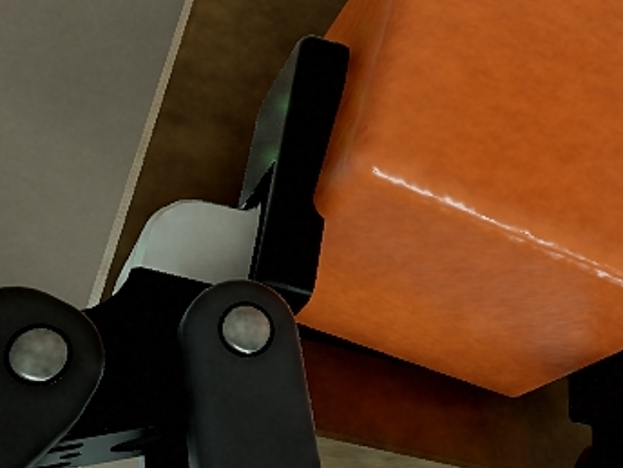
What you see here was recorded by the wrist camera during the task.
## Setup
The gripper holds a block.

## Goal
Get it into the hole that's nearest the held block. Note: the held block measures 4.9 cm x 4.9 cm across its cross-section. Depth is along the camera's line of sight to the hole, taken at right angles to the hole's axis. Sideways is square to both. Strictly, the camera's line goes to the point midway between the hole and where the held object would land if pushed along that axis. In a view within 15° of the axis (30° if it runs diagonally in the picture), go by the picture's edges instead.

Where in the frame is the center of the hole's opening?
[410, 223]
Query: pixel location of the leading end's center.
[410, 218]
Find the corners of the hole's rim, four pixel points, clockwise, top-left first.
[294, 63], [535, 150], [537, 398], [241, 322]
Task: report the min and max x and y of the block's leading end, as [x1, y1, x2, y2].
[230, 49, 548, 402]
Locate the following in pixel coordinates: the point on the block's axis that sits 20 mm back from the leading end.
[465, 169]
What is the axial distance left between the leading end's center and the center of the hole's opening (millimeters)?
4.2 mm
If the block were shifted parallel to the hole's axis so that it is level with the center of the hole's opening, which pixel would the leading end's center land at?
[399, 229]
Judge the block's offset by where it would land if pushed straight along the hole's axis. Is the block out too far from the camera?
No
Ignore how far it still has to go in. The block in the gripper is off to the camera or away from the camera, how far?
To the camera, 2.6 mm.
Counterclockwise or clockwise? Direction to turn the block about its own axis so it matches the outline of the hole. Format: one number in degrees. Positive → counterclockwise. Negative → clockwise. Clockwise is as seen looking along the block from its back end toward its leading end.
4.8
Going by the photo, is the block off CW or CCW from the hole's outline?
It's off 4.8° CW.
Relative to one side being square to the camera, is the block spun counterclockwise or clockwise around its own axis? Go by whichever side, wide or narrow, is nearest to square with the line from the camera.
Counterclockwise
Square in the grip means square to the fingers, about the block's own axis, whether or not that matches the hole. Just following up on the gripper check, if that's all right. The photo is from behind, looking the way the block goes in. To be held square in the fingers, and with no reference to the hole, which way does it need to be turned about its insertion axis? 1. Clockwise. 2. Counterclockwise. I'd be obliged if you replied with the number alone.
2
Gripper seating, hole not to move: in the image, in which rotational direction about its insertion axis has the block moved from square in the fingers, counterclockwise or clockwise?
Clockwise
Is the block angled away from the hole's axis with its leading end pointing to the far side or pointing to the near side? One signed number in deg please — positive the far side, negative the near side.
5.0
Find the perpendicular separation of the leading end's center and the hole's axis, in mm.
2.7 mm
